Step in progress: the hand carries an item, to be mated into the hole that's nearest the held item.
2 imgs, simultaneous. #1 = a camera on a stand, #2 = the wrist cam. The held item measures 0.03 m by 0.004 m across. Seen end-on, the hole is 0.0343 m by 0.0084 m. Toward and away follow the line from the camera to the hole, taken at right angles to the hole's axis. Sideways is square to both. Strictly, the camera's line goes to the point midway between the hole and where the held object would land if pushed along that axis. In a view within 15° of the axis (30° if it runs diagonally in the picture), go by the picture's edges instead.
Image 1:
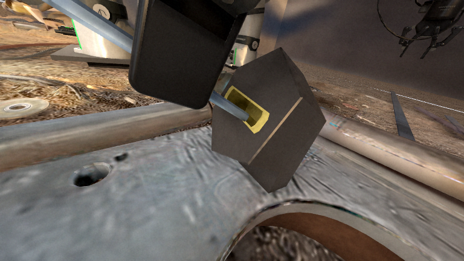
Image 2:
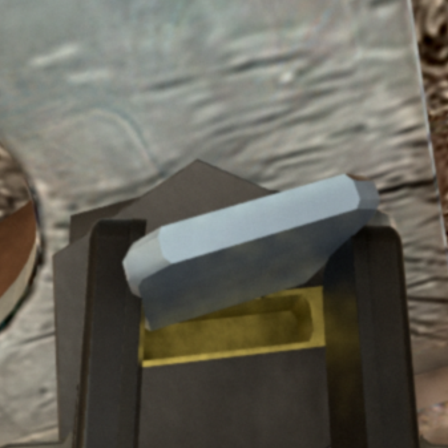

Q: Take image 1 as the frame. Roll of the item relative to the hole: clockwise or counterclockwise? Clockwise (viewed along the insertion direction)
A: Counterclockwise
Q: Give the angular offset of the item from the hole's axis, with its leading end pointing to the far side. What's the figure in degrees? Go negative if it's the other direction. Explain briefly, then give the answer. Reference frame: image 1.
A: Leading end at (231, 109)
50 mm back along its center line: (119, 39)
If it were straight, that would be at (115, 48)
The difference has a component of 0.7 px to the near side
At about 0.75 px/mm, that's 0.7 / 0.75 = 0.9 mm
Its back end leans asin(0.9 / 50) = 1° that way, so its leading end points to the far side
=> 1
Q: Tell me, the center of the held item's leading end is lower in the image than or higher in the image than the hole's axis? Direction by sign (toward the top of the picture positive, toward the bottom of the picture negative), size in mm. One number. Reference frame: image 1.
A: -4.6
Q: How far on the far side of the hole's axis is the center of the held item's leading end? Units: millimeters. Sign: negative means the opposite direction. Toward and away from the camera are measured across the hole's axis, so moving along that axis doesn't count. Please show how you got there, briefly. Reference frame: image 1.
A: Leading end at (231, 109), hole at (241, 104)
Gap along the axis ≈ 1.6 mm
Pushed straight in, it lands at (234, 110)
Its miss has a component of 3.2 px to the far side
Scale that way ≈ 1.04 px/mm
Offset = 3.2 / 1.04 = 3.1 mm
=> 3.1
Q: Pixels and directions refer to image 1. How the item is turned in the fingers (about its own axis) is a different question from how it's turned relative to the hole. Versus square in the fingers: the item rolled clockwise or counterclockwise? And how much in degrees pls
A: Counterclockwise, 18 deg
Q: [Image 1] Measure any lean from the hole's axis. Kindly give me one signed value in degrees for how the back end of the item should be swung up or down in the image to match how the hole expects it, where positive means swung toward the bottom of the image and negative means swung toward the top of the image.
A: +4°
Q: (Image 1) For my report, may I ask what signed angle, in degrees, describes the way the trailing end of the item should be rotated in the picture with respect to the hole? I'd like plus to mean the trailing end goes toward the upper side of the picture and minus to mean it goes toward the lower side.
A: -4°
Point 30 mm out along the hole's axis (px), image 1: (186, 72)
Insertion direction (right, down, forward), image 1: [0.75, 0.31, 0.58]
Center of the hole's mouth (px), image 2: (215, 327)
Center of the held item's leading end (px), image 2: (225, 295)
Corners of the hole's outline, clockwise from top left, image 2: (114, 314), (308, 293), (315, 341), (117, 363)
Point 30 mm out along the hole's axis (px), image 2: (225, 293)
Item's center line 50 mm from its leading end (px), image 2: (250, 241)
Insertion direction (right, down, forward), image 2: [-0.09, 0.39, 0.92]
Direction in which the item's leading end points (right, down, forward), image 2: [-0.09, 0.32, 0.94]
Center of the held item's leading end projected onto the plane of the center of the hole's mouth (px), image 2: (225, 297)
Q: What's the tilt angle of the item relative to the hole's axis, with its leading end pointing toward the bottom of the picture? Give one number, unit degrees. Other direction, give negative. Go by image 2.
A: -4
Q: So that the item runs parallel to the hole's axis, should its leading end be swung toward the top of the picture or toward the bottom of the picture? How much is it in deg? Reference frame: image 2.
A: Down, 4 deg
